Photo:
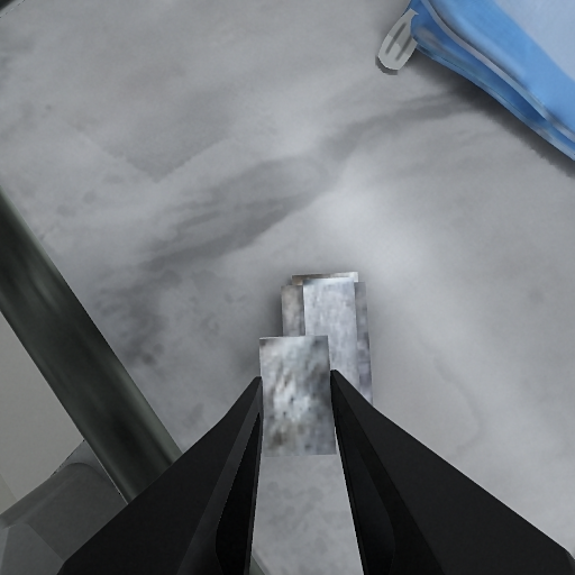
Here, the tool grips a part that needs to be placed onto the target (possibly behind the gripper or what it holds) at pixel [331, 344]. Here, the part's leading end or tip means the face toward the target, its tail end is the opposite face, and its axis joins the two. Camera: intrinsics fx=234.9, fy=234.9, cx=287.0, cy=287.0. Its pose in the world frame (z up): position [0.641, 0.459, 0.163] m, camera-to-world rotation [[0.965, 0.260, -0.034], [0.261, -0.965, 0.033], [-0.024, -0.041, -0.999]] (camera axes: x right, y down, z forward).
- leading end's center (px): (296, 391)
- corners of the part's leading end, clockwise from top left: (260, 337), (326, 334), (334, 447), (265, 450)
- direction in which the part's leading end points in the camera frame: [0.03, 0.09, 1.00]
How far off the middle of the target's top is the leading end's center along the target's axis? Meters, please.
Unclear from nearly end-on: about 0.0110 to 0.0250 m. A look from the side would help.
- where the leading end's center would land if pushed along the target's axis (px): (296, 378)
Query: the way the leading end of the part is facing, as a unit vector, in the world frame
[0.02, -0.05, -1.00]
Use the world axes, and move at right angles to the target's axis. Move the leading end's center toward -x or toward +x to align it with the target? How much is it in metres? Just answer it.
0.0142 m +x
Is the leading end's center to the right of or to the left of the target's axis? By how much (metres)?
0.0245 m left
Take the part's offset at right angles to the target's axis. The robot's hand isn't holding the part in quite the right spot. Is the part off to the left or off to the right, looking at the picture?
It's off to the left.
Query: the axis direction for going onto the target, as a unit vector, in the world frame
[0.00, 0.00, -1.00]
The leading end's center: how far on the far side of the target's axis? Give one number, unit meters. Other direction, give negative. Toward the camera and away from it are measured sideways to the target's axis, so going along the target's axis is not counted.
0.0116
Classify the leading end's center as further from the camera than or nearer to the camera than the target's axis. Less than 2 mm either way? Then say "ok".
further
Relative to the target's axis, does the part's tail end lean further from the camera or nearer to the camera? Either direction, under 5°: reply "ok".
ok
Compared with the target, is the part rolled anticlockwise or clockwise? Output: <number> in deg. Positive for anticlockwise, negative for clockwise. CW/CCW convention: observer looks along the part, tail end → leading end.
1
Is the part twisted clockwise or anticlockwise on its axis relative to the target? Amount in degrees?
1° anticlockwise
